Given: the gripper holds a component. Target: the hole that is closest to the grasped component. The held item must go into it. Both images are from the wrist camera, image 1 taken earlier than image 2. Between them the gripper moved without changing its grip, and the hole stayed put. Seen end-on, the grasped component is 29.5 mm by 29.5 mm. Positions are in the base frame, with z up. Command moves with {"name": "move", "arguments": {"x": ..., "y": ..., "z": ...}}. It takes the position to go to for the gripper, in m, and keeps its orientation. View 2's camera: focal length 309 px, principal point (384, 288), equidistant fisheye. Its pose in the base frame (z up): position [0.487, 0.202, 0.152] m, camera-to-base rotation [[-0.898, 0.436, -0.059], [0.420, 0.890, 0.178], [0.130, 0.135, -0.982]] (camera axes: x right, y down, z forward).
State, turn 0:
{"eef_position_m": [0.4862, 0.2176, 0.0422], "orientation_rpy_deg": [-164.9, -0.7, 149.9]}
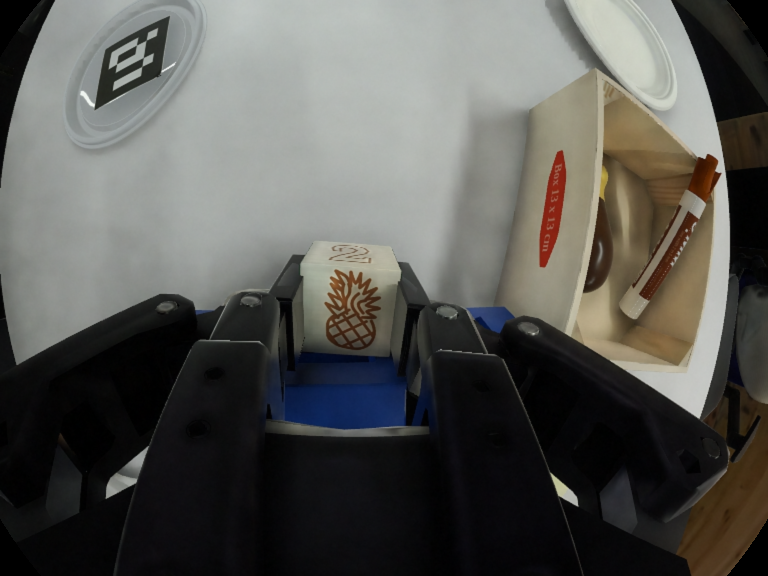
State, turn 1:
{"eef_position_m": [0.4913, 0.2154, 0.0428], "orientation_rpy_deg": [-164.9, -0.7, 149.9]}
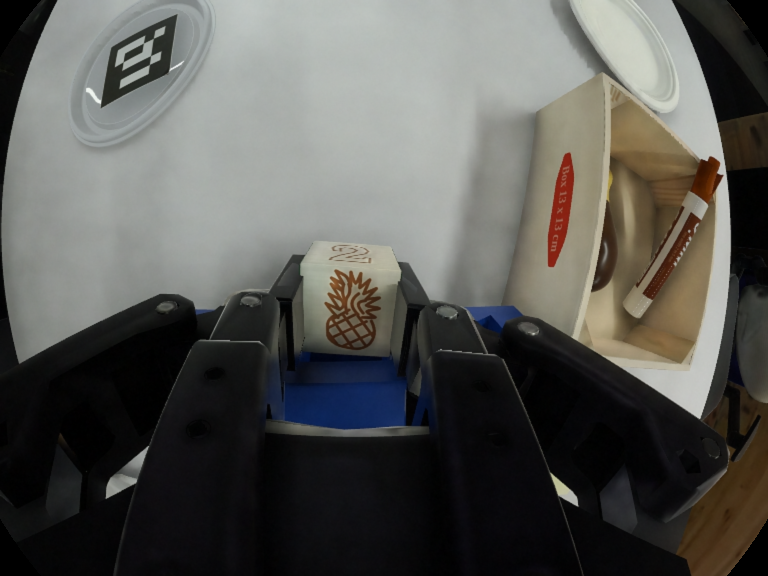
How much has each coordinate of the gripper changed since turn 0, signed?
[0.0051, -0.0022, 0.0006]
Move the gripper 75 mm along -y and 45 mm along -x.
{"name": "move", "arguments": {"x": 0.4463, "y": 0.1404, "z": 0.0428}}
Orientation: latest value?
[-164.9, -0.7, 149.9]
